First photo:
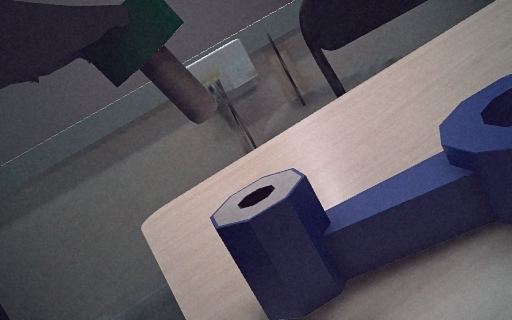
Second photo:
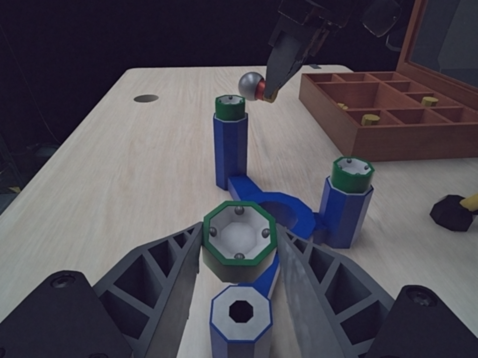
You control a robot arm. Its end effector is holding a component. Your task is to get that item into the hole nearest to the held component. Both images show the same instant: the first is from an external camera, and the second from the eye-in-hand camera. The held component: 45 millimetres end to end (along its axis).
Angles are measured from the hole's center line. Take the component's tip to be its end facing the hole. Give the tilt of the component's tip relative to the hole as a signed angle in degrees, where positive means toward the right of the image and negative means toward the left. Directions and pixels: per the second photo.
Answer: -3°
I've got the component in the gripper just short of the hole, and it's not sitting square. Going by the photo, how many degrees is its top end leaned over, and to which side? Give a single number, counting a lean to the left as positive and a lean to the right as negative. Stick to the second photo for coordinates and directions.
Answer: -3°
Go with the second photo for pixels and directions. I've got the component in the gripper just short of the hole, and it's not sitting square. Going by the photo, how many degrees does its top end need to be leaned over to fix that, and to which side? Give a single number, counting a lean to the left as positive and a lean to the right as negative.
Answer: 3°
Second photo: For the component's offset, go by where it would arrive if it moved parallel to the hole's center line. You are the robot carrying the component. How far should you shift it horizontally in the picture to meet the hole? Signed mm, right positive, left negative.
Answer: +3.4 mm
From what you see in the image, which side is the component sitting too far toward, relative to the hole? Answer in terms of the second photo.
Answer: The left
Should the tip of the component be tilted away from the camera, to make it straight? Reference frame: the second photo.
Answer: No
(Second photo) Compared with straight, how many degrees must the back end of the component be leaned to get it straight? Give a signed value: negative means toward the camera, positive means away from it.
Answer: +15°
